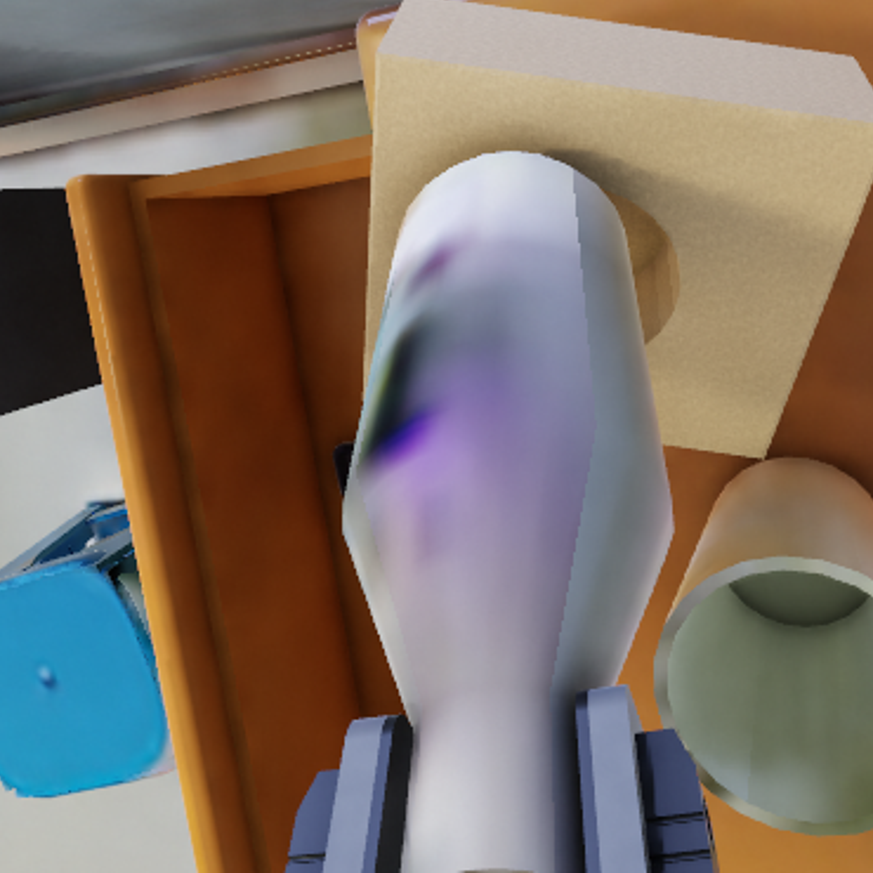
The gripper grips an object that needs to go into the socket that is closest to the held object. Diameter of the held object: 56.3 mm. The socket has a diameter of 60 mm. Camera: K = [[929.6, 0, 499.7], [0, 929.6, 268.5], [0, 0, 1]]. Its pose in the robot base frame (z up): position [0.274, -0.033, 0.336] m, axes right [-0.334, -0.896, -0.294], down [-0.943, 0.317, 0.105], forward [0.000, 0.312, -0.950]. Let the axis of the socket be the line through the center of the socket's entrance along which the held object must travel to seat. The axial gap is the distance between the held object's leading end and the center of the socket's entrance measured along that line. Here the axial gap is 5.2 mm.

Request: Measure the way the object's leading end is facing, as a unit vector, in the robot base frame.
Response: [0.53, 0.06, -0.85]

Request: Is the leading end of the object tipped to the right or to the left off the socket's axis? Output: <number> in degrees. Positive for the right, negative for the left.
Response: -4

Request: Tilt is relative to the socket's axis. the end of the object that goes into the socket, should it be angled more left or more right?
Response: right

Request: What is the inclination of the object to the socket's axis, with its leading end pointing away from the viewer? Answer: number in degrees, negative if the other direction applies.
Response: 0

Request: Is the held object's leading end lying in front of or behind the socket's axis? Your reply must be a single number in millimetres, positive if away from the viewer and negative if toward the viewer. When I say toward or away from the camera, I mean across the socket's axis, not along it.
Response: -15

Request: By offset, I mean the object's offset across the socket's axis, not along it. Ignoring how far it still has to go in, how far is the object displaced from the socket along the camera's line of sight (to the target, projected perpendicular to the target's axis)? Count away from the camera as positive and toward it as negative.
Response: -15 mm

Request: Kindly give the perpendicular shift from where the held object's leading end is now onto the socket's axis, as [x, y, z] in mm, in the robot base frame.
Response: [-17.9, -5.6, -10.4]

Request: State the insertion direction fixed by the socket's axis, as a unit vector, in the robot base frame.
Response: [0.50, 0.00, -0.86]

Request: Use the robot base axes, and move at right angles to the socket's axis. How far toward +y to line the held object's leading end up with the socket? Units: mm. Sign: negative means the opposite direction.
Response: -6
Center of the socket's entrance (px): [565, 283]
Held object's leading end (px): [512, 240]
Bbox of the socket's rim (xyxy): [453, 183, 680, 370]
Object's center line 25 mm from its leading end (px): [511, 298]
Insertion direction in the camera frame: [0.09, -0.56, 0.82]
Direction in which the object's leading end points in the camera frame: [0.02, -0.57, 0.82]
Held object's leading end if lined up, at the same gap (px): [565, 294]
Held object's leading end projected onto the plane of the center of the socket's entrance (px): [513, 229]
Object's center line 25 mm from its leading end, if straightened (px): [504, 298]
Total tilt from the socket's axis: 4°
